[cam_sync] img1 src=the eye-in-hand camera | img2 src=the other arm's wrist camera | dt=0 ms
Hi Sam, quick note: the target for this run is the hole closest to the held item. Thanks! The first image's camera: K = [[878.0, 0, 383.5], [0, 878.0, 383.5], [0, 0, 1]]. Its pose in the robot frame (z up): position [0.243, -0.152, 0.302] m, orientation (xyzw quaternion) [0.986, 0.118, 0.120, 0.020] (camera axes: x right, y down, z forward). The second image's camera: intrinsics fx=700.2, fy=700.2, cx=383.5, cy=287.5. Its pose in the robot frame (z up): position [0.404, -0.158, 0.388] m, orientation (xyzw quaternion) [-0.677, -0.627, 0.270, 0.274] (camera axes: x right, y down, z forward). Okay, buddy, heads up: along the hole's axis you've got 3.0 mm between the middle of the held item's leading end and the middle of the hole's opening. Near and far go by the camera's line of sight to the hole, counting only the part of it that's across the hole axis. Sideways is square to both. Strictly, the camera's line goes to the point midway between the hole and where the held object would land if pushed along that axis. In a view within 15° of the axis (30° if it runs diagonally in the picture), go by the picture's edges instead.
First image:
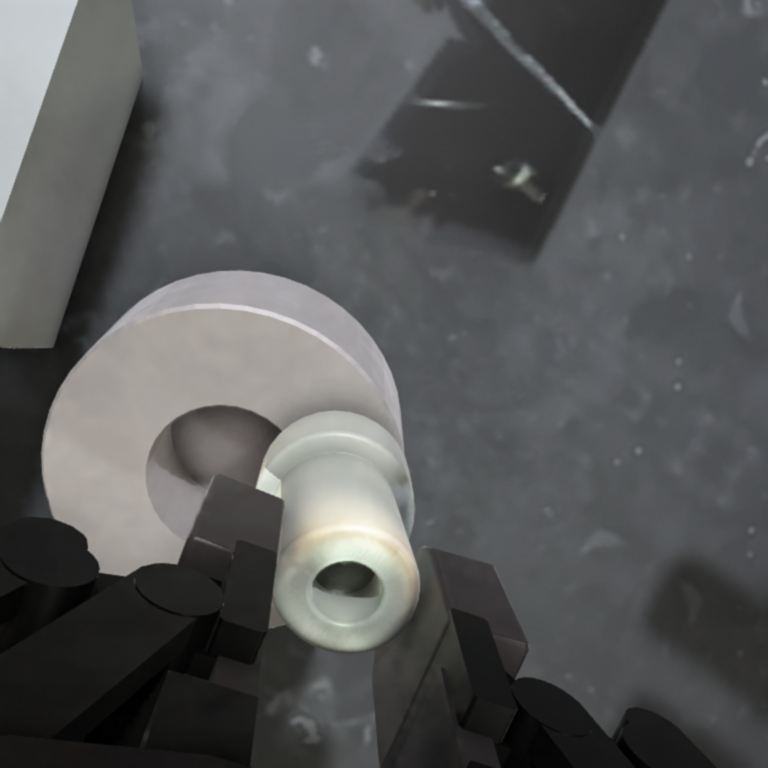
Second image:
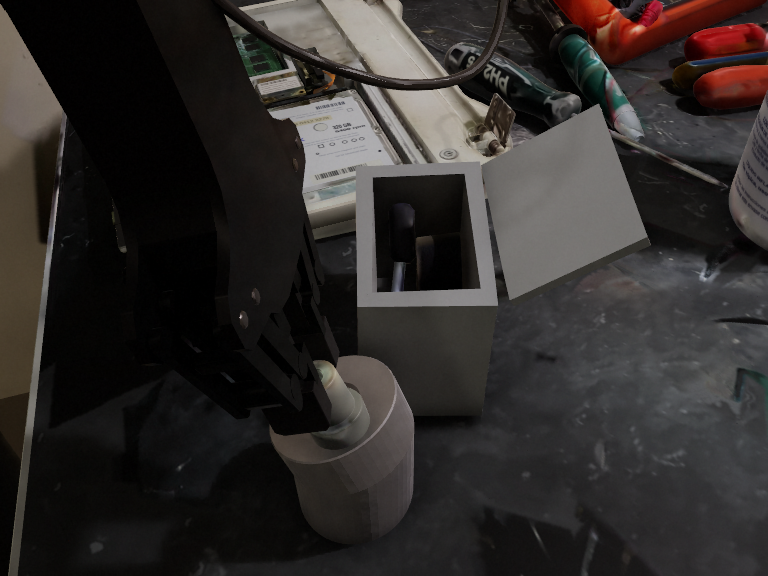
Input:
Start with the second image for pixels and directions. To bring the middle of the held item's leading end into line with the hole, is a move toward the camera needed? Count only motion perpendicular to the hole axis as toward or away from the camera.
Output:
no
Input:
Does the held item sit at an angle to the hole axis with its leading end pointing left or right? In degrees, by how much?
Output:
6 degrees left
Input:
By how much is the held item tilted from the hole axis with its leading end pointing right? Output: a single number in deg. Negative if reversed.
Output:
-6
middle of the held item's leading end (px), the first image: (334, 484)
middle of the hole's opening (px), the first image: (224, 481)
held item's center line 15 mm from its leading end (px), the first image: (333, 529)
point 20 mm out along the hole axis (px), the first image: (197, 558)
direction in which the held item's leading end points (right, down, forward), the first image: [-0.05, -0.24, 0.97]
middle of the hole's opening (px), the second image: (331, 405)
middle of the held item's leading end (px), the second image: (340, 426)
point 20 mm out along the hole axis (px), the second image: (308, 367)
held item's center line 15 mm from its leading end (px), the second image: (328, 396)
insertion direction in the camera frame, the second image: [0.35, 0.74, 0.58]
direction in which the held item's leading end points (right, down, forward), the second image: [0.24, 0.77, 0.59]
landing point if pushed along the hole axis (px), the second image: (344, 431)
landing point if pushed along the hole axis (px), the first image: (335, 474)
